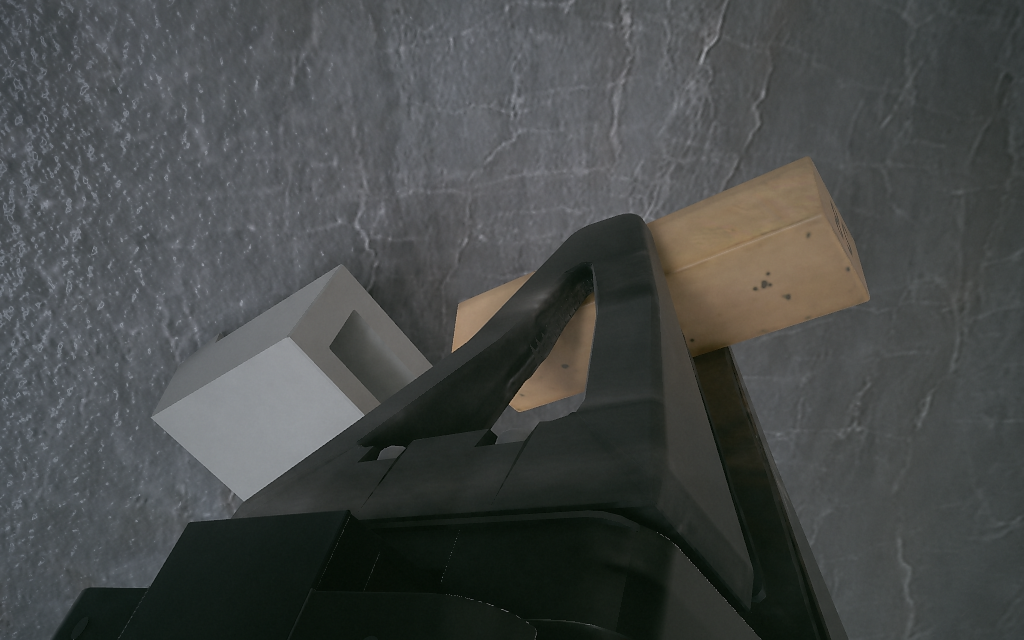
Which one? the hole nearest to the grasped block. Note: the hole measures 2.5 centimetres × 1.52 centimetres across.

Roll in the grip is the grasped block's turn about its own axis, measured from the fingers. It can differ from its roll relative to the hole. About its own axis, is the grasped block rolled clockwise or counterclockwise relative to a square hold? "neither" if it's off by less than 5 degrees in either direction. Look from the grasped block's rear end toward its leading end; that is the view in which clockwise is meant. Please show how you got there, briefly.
Across its leading end, its midline runs from (485, 387) to (491, 332)
Square in the fingers, that would run from (482, 384) to (494, 335)
So it's rolled about 8° counterclockwise
Answer: Counterclockwise

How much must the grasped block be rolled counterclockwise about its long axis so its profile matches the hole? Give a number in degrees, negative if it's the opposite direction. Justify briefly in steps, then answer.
Across its leading end, its midline runs from (485, 387) to (491, 332)
Matched to the hole, that would run from (479, 380) to (496, 339)
So it's rolled about 17° counterclockwise
Answer: -17

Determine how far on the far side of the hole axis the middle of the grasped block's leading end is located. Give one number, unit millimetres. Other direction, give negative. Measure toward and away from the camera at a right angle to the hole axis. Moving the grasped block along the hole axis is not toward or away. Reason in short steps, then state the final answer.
Leading end at (488, 359), hole at (377, 367)
Gap along the axis ≈ 25.3 mm
Pushed straight in, it lands at (404, 399)
Its miss has a component of 9.3 px away from the camera
Scale that way ≈ 2.74 px/mm
Offset = 9.3 / 2.74 = 3.4 mm
Answer: 3.4

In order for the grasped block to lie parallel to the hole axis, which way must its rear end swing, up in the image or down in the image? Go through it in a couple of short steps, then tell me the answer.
Leading end at (488, 359)
50 mm back along its center line: (703, 279)
If it were straight, that would be at (695, 260)
The difference has a component of 20.9 px down in the image
At about 5.39 px/mm, that's 20.9 / 5.39 = 3.9 mm
Its rear end leans asin(3.9 / 50) = 4° that way, so its leading end points up in the image
Answer: Up

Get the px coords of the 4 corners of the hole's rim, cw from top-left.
(354, 308), (421, 383), (402, 426), (328, 347)

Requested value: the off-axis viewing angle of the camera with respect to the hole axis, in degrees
51 degrees

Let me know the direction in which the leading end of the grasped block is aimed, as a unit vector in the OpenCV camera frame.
[-0.81, 0.32, 0.49]

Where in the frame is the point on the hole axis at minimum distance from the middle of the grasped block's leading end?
(461, 323)
